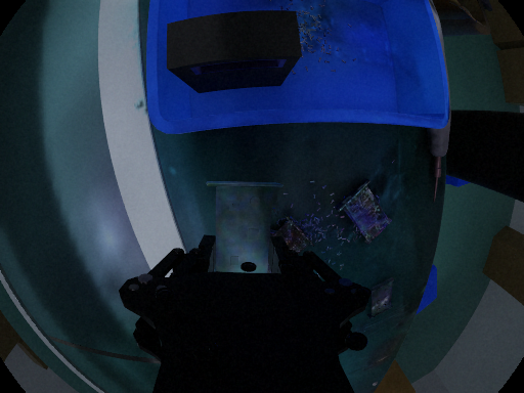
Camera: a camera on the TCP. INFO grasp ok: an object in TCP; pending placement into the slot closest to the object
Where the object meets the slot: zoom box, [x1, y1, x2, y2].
[50, 0, 350, 300]
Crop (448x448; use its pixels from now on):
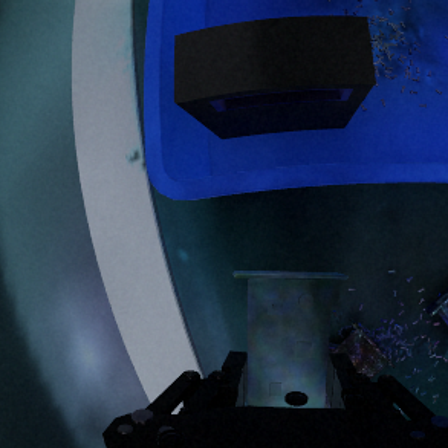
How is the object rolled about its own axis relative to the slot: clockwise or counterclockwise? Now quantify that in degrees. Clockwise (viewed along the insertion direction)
Clockwise, 14 degrees
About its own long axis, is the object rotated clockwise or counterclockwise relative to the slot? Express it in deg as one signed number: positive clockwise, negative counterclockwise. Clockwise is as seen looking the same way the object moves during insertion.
+14
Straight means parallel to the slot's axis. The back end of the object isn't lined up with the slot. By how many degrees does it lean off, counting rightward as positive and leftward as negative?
-8°
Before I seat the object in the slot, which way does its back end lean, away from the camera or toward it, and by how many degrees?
Toward the camera, by 7 degrees.
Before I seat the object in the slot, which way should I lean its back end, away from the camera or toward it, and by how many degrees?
Away from the camera, by 7 degrees.
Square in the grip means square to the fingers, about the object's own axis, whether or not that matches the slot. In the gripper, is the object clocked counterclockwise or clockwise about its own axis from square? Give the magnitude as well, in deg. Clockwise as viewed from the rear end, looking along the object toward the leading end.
Clockwise, 12 degrees
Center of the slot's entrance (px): (281, 98)
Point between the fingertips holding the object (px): (287, 369)
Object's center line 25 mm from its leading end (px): (288, 333)
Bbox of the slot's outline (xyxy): [216, 89, 345, 110]
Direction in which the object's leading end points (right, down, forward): [0.05, -0.99, -0.16]
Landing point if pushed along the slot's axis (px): (276, 98)
